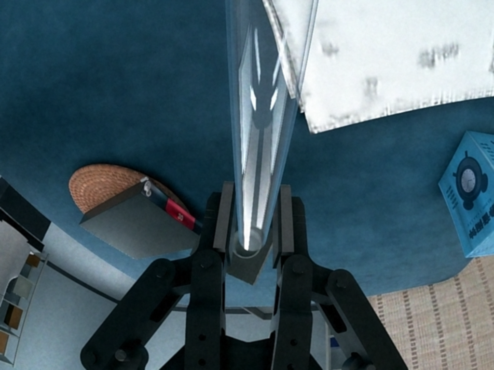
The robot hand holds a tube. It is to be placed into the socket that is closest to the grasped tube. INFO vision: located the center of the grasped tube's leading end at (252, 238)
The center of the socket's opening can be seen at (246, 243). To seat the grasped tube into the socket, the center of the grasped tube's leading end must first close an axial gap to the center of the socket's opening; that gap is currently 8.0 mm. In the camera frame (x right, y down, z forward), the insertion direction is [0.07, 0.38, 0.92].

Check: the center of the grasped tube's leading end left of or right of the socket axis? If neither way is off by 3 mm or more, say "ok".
Right
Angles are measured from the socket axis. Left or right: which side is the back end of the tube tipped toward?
Right
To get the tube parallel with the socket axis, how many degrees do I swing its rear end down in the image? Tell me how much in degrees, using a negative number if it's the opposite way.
7
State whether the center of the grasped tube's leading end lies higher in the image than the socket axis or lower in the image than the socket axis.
Higher
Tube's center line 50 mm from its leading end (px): (255, 210)
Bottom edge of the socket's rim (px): (246, 256)
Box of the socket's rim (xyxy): [232, 229, 260, 256]
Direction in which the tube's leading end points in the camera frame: [-0.01, 0.49, 0.87]
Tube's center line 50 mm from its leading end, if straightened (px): (248, 221)
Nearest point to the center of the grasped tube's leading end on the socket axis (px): (245, 241)
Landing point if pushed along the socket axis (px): (253, 240)
